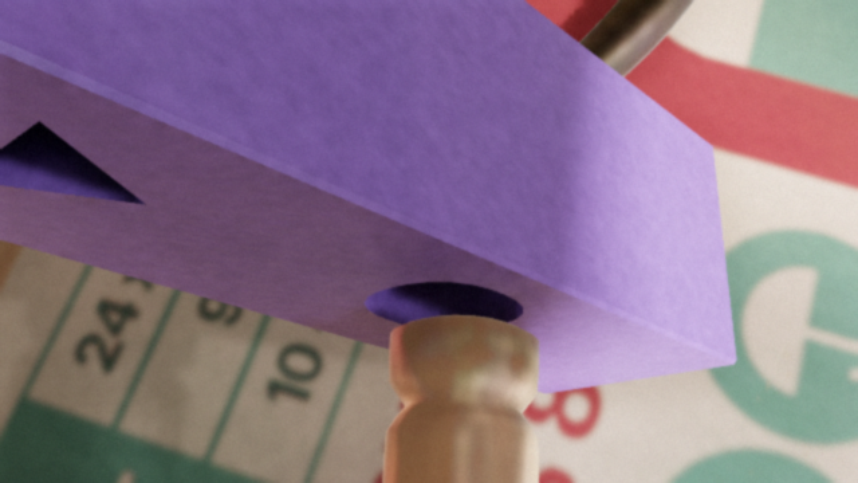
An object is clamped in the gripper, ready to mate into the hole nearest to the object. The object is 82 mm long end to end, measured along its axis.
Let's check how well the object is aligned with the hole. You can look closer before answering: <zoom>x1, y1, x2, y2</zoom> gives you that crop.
<zoom>280, 123, 640, 483</zoom>
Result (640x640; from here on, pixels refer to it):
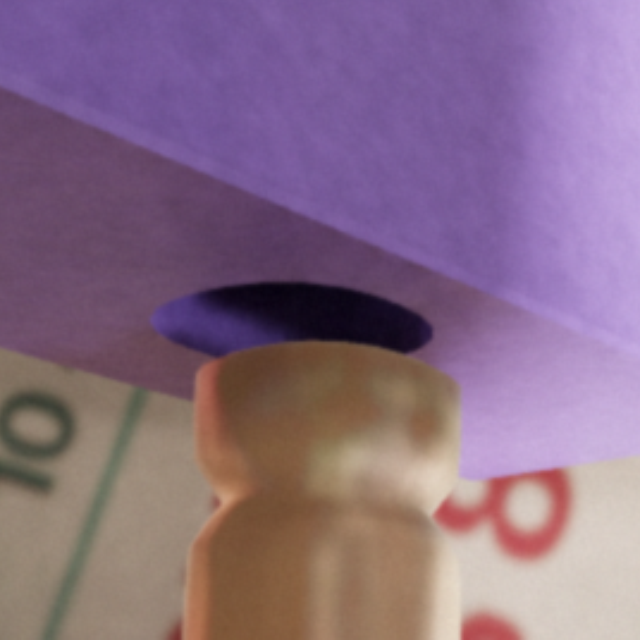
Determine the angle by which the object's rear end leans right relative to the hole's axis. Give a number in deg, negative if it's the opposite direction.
-1
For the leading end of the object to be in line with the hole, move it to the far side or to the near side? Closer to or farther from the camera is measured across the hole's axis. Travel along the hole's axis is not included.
Near side
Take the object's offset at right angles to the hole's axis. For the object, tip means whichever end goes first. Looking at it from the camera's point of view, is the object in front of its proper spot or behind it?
behind
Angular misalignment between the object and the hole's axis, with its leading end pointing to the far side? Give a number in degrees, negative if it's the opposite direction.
0
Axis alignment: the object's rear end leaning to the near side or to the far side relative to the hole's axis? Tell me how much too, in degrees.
0°
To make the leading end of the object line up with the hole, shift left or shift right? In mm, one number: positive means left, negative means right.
2.1
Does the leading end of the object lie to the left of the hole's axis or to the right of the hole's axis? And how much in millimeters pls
Right, 2.1 mm
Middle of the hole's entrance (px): (292, 329)
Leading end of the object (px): (330, 376)
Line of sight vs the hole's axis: 73°
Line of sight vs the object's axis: 74°
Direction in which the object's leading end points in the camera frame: [0.04, -0.93, 0.37]
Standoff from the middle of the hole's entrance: 1.9 mm
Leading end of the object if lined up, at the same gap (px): (292, 362)
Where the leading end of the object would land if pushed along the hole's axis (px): (330, 343)
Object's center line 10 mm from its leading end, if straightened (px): (328, 558)
